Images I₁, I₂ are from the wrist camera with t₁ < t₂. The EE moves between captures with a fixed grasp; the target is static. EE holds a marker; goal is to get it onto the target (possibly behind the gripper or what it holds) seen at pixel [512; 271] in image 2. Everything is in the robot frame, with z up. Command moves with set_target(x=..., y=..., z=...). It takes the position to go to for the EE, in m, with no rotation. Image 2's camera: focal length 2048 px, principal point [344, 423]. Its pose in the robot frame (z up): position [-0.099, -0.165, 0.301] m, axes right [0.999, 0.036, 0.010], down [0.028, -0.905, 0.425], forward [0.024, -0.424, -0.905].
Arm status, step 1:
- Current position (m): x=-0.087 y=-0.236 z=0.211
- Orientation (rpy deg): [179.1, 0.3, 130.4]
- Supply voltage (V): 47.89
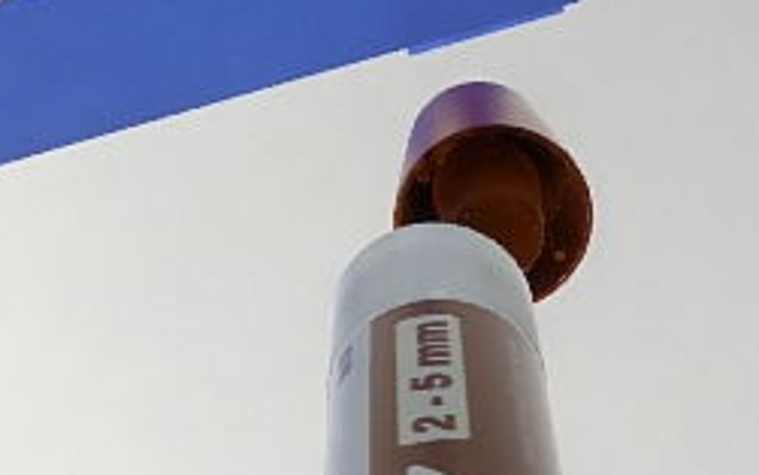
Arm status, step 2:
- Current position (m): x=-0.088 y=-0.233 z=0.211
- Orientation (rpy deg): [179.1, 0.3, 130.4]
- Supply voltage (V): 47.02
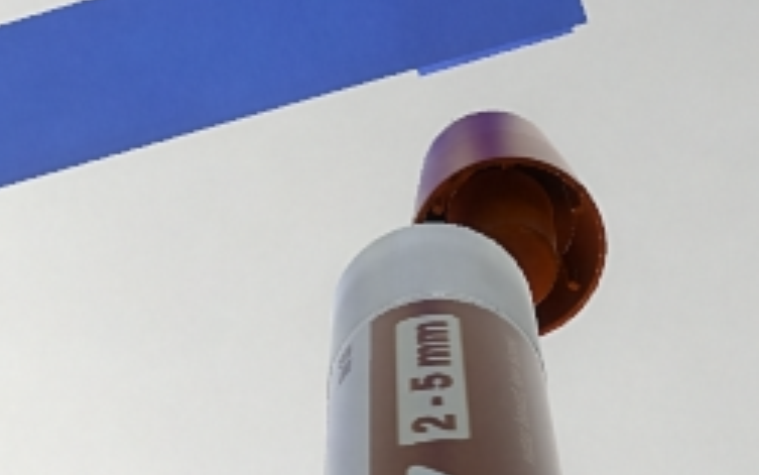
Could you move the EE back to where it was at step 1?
set_target(x=-0.087, y=-0.236, z=0.211)

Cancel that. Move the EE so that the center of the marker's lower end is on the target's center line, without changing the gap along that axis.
set_target(x=-0.080, y=-0.234, z=0.211)
